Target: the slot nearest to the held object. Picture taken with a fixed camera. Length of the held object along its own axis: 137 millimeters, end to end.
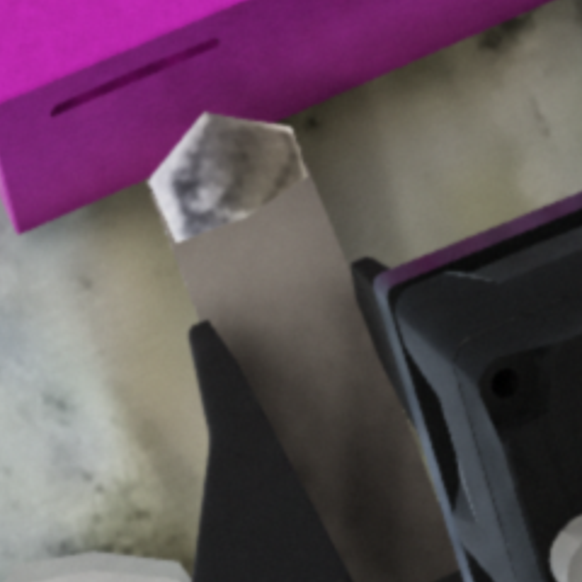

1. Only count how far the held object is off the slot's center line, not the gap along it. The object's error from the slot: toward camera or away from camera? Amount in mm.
Away from camera, 14.7 mm.

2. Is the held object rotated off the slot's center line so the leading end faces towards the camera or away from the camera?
Towards

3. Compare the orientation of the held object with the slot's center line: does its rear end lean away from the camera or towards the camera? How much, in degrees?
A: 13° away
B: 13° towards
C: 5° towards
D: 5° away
A

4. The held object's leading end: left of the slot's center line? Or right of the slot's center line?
Right

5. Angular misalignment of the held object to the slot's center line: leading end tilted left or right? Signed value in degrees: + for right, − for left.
4

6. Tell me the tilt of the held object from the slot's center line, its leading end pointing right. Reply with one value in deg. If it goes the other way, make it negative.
4
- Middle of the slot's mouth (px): (135, 75)
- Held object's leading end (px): (203, 112)
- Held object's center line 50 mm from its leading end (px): (319, 410)
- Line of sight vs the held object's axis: 88°
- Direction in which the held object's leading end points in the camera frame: [-0.36, -0.93, 0.00]
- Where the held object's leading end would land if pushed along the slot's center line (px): (187, 80)
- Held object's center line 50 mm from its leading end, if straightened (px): (344, 402)
